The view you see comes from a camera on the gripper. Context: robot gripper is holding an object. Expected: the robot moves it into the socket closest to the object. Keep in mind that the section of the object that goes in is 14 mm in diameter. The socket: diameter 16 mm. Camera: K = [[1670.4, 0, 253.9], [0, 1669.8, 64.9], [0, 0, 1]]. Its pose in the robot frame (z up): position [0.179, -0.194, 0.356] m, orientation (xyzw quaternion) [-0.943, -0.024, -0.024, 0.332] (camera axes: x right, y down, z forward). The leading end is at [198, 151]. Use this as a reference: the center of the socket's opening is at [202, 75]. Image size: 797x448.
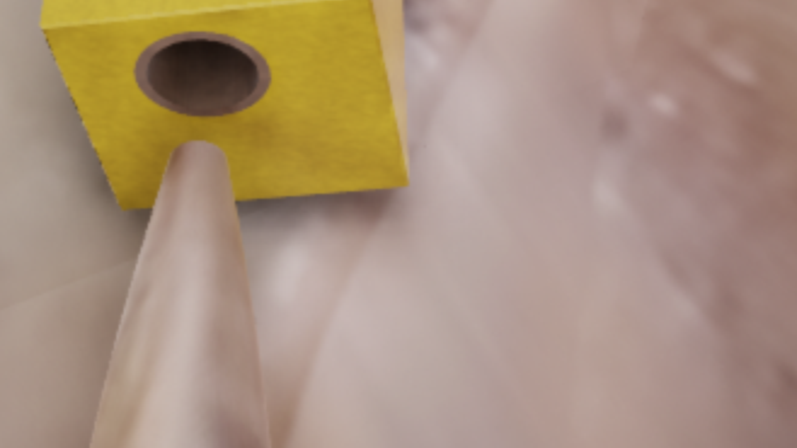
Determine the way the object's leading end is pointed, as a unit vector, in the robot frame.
[0.00, 0.99, -0.15]
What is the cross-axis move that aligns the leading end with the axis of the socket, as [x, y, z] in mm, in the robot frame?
[-0.1, 0.0, 9.7]
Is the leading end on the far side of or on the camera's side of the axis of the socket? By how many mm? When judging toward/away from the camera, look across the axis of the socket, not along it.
Far side, 9.7 mm
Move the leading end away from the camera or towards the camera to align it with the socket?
Towards
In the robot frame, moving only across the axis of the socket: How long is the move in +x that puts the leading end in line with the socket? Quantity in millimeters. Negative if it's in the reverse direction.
-0.1
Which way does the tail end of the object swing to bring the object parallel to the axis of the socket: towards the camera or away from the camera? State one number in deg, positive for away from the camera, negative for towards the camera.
9
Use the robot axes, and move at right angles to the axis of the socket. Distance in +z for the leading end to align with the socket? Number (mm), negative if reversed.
9.7
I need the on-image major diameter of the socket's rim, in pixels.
112 px
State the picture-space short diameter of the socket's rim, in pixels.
69 px
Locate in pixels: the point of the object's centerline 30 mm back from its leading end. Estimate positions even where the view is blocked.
[188, 314]
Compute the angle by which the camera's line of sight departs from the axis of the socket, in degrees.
52°
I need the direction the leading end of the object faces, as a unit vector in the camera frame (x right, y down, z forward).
[0.02, -0.68, 0.74]
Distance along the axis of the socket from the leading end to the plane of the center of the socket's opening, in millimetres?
6.4 mm
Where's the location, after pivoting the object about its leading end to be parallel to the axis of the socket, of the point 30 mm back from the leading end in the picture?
[187, 333]
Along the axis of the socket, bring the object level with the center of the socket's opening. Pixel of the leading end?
[200, 116]
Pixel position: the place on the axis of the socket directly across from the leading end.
[200, 110]
